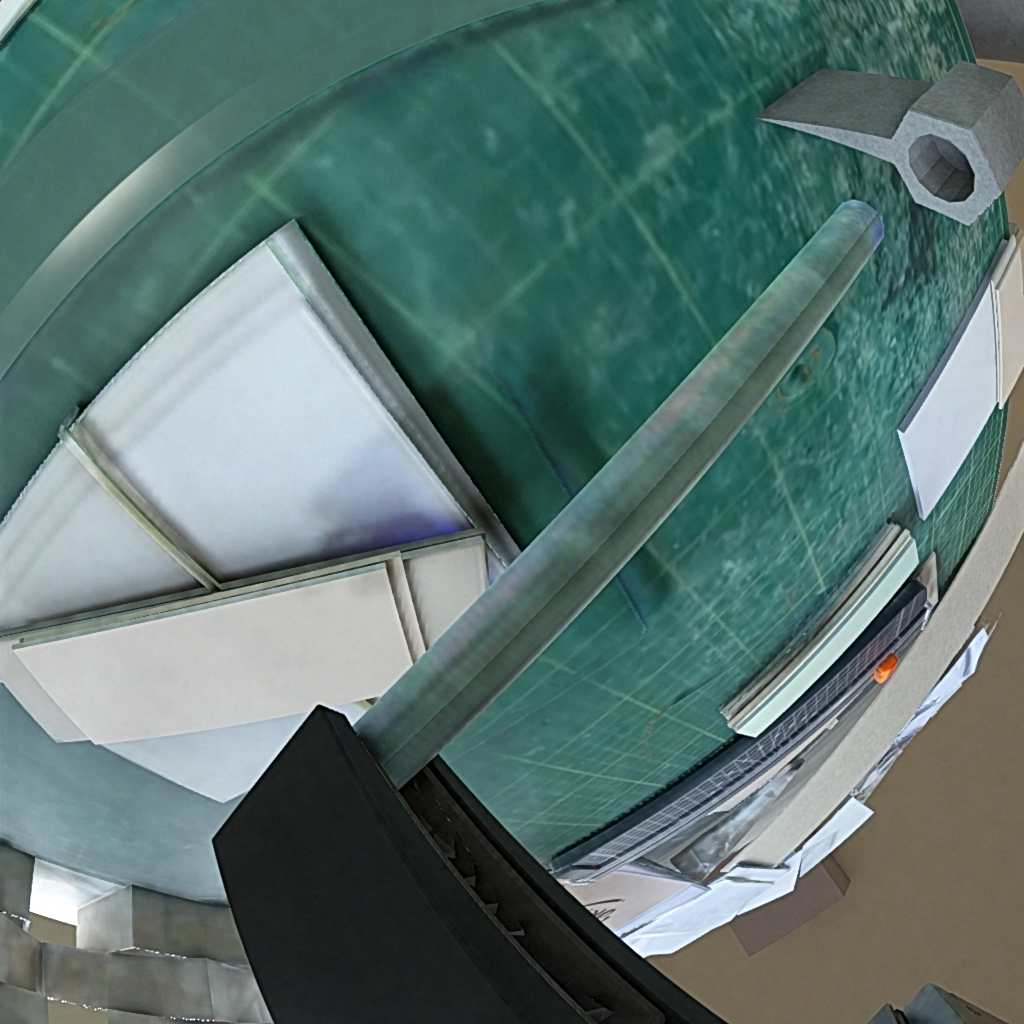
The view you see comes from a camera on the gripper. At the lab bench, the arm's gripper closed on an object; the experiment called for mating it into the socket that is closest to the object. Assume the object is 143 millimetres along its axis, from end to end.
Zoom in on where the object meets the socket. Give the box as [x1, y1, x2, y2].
[754, 80, 1024, 350]
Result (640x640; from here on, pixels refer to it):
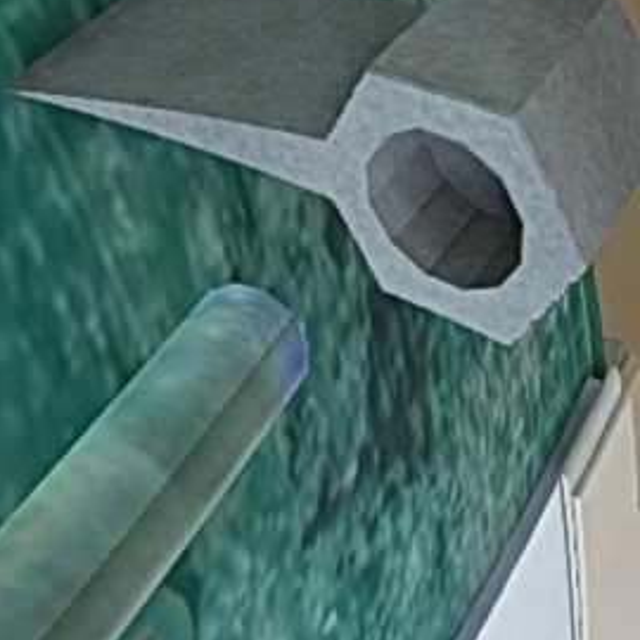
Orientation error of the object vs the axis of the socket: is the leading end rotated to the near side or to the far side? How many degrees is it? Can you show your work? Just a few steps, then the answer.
Leading end at [258, 333]
30 mm back along its center line: [95, 539]
If it were straight, that would be at [37, 564]
The difference has a component of 48.3 px to the near side
At about 7.1 px/mm, that's 48.3 / 7.1 = 6.8 mm
Its tail end leans asin(6.8 / 30) = 13° that way, so its leading end points to the far side
So: 13 deg to the far side
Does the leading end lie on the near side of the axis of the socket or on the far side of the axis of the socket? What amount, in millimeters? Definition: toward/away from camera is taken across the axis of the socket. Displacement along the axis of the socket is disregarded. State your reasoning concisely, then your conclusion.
Leading end at [258, 333], socket at [443, 211]
Gap along the axis ≈ 25.0 mm
Pushed straight in, it lands at [384, 196]
Its miss has a component of 30.9 px to the far side
Scale that way ≈ 8.02 px/mm
Offset = 30.9 / 8.02 = 3.9 mm
So: 3.9 mm to the far side
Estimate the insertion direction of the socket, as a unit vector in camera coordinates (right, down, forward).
[0.71, -0.69, -0.16]
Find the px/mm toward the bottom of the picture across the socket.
12.5
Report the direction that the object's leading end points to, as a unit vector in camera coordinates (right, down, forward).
[0.69, -0.72, 0.08]
